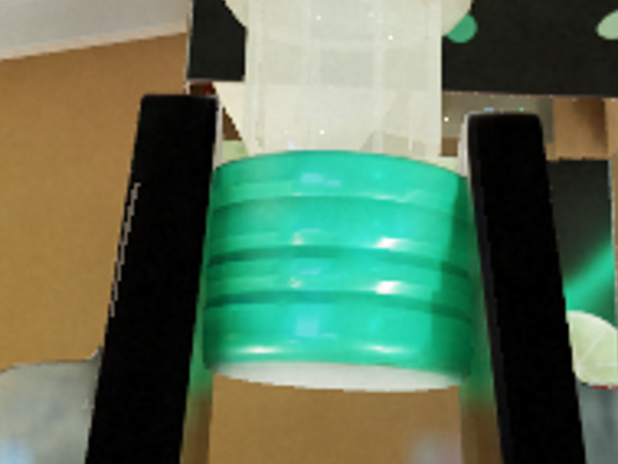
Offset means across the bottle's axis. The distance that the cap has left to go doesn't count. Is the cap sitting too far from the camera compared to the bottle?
No

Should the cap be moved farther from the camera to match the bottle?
Yes

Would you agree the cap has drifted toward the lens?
Yes
